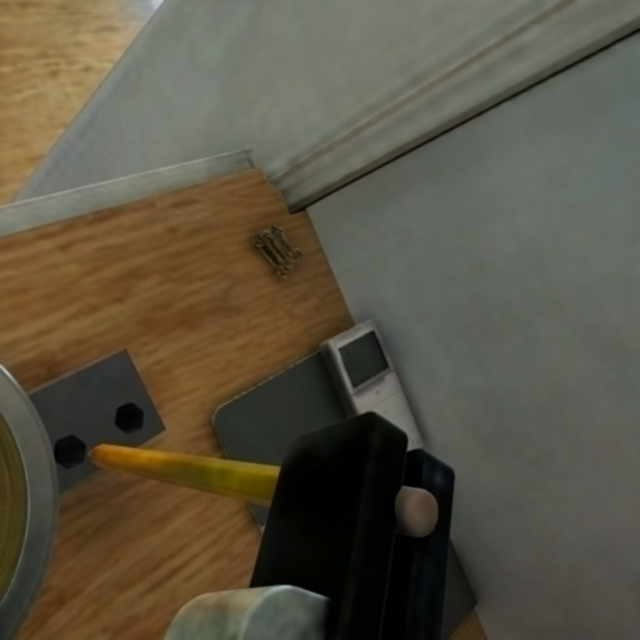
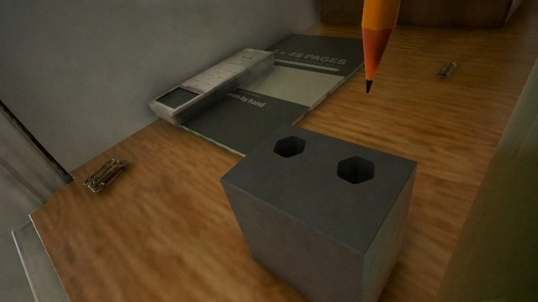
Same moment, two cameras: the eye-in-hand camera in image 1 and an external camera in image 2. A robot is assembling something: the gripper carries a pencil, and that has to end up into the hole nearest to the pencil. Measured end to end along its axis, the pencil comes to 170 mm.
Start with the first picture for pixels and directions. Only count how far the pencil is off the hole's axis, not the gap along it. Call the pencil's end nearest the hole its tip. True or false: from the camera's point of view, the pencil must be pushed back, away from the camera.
True

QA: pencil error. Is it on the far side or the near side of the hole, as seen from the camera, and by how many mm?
Near side, 3.3 mm

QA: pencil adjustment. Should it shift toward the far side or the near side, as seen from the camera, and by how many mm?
Far side, 3.3 mm

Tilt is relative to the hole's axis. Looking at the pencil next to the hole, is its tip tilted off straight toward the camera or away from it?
Its tip is tilted off away from the camera.

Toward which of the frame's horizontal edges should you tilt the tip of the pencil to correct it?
Toward the bottom edge

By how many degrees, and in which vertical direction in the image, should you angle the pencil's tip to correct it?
4° down

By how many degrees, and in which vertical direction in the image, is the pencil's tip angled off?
4° up

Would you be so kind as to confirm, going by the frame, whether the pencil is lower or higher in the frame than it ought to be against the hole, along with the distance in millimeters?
Lower, 0.9 mm

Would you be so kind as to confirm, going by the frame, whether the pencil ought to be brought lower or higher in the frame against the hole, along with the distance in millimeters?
Higher, 0.9 mm

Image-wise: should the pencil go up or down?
Up
